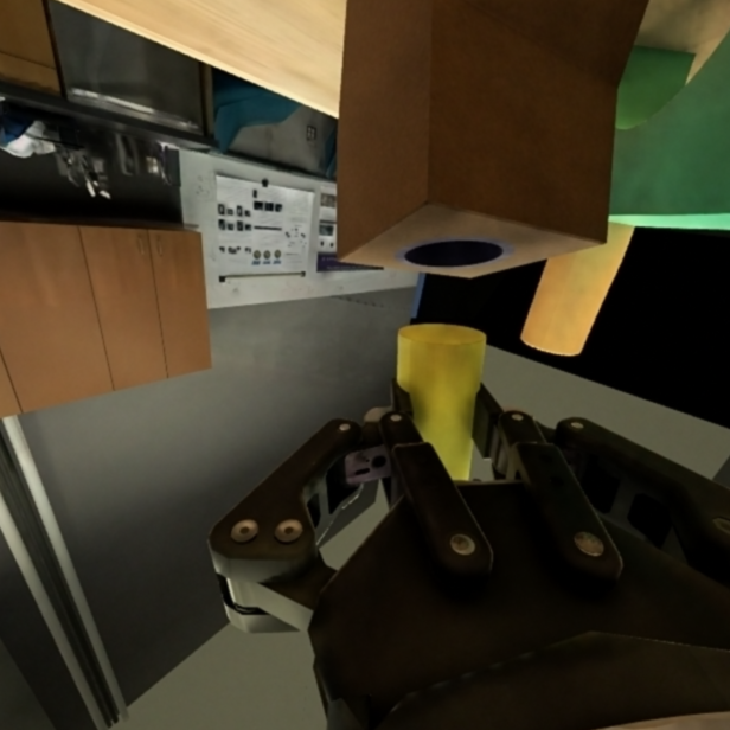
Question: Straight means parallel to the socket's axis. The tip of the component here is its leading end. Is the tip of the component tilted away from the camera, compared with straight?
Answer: No
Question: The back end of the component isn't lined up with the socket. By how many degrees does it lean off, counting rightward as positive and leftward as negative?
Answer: -3°
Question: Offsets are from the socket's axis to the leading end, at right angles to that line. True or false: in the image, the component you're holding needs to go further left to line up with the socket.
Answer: False
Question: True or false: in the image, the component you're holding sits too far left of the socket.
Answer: True
